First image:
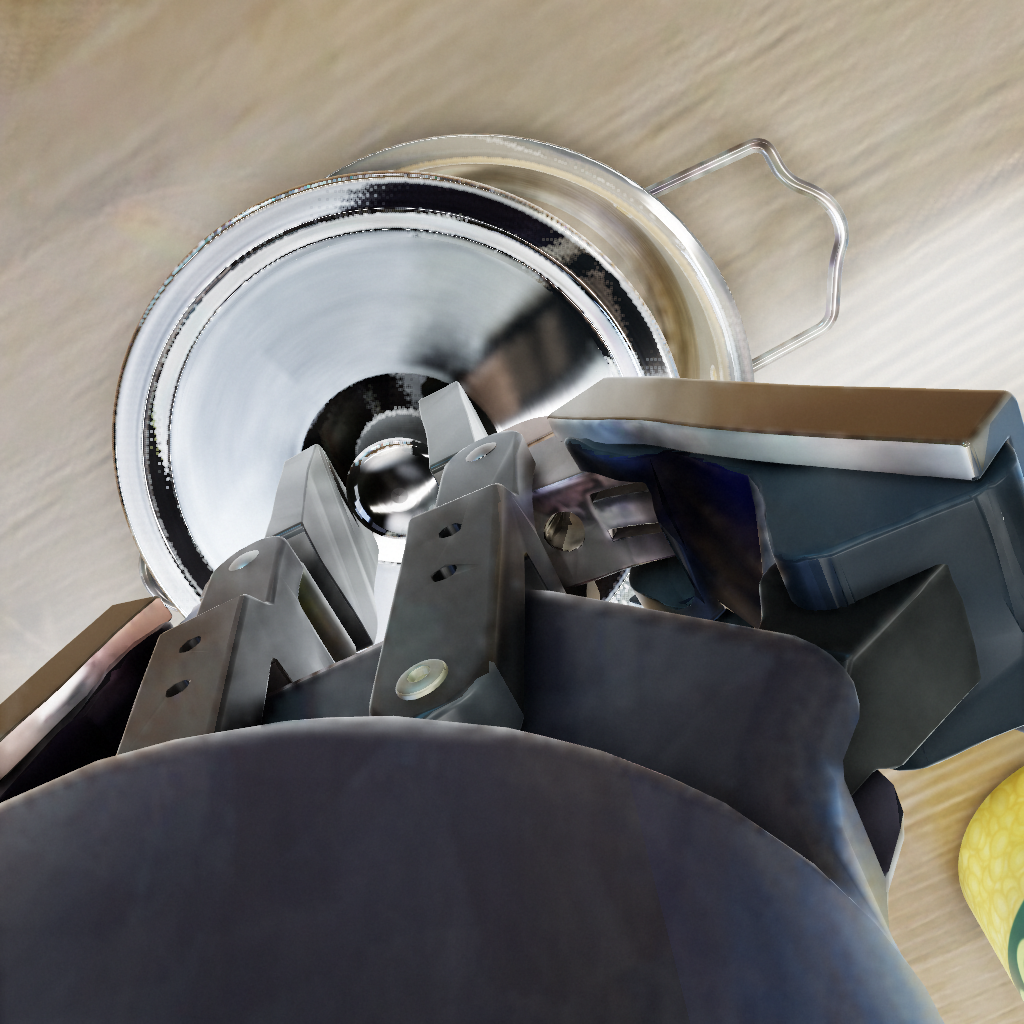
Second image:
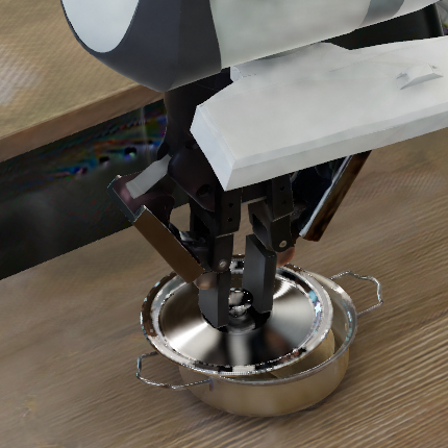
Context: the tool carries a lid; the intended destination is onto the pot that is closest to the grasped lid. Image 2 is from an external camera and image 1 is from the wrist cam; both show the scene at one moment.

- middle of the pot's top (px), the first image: (479, 425)
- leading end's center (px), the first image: (404, 464)
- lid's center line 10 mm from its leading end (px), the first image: (401, 484)
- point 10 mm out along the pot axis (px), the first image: (478, 443)
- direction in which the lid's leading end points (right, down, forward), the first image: [-0.03, -0.38, 0.92]
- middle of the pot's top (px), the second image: (261, 321)
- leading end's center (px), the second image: (236, 318)
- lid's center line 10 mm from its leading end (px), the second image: (236, 302)
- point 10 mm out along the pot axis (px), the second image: (261, 305)
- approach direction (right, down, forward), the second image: [0.03, 0.82, 0.58]
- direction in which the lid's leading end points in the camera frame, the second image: [0.02, 0.81, 0.59]
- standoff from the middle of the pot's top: 6.7 mm
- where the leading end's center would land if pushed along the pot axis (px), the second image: (237, 328)
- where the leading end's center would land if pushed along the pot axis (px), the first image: (407, 451)
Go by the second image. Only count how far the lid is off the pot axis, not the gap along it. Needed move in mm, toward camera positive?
-5.2 mm
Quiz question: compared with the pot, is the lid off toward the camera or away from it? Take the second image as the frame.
Toward it
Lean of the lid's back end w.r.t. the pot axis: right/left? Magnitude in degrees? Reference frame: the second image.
0.5 degrees right
